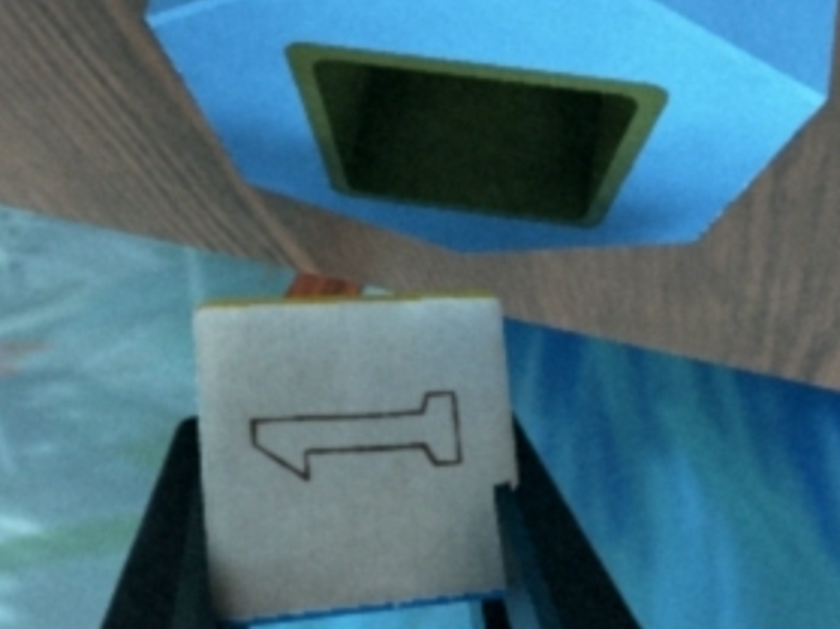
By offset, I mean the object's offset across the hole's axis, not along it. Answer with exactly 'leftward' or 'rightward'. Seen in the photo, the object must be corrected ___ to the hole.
rightward
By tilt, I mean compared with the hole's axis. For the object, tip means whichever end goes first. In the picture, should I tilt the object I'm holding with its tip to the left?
No
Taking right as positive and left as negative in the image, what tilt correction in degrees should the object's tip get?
14°
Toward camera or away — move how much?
5.2 mm toward the camera.
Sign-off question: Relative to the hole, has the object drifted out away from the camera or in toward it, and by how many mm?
Out away from the camera, 5.2 mm
